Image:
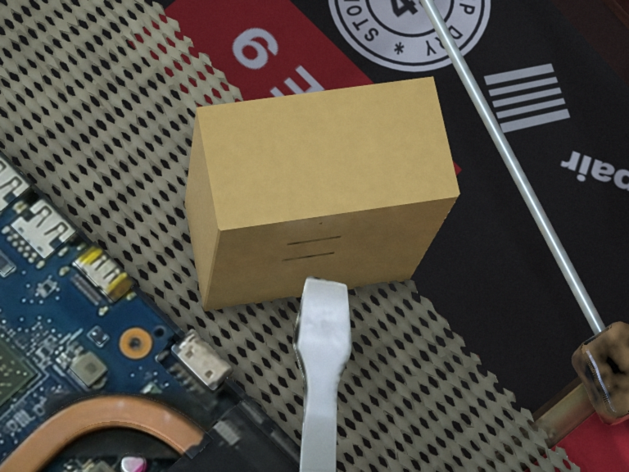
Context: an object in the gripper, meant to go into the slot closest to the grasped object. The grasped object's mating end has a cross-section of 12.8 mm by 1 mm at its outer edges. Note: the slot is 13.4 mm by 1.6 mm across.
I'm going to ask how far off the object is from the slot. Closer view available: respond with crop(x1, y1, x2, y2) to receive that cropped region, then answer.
crop(180, 120, 500, 440)
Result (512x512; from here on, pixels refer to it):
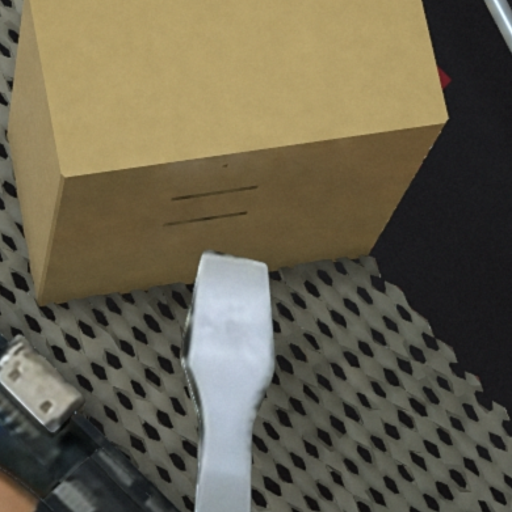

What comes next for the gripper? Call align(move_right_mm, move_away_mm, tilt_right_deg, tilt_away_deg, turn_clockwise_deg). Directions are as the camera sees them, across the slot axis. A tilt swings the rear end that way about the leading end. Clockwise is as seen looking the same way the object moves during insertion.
align(-1.1, 3.5, 13, 3, -7)

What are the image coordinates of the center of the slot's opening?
x=214, y=193

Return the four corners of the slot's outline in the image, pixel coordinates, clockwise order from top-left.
x=171, y=197, x=258, y=185, x=257, y=188, x=170, y=201

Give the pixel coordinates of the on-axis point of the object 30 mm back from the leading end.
x=226, y=451

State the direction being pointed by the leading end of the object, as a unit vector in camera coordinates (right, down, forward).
[0.04, -0.94, 0.33]

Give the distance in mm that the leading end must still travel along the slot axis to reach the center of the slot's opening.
11 mm

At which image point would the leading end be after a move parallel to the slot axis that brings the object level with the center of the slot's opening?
x=220, y=185

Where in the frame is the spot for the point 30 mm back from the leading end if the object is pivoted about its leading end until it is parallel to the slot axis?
x=273, y=449
